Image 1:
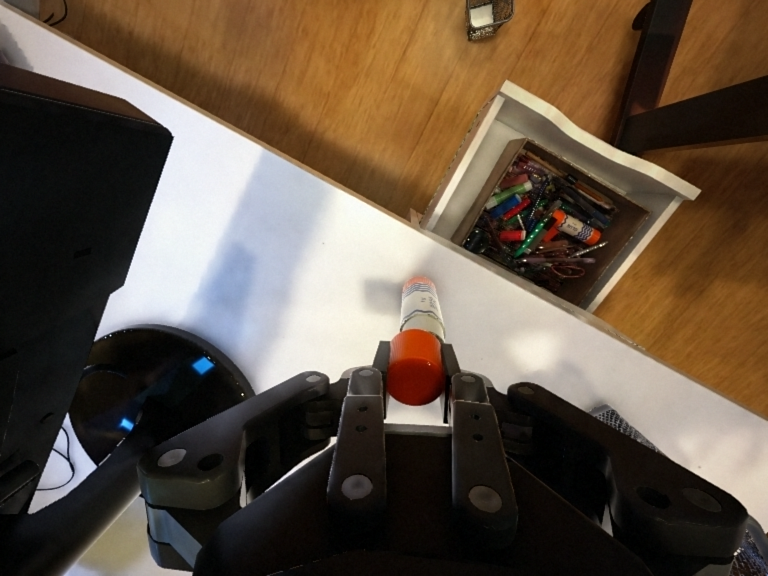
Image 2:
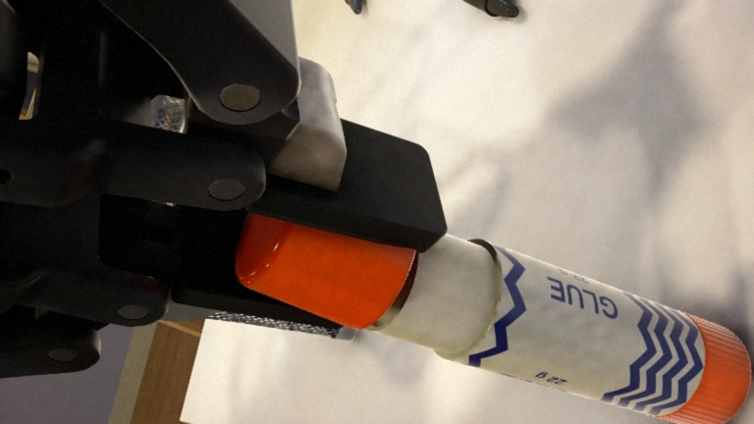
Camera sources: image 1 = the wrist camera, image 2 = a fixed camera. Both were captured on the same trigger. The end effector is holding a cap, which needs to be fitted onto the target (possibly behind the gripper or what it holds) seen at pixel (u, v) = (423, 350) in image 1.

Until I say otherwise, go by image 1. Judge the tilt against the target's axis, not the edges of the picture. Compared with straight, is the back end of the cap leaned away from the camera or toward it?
Away from the camera
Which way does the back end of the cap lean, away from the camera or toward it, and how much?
Away from the camera, 5.0 degrees.
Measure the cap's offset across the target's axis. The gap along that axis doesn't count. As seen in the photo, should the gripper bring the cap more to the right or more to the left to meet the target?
It should bring it more to the right.
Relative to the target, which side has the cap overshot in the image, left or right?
Left
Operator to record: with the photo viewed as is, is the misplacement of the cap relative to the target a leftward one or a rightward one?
Leftward
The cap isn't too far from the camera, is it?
No, it isn't.
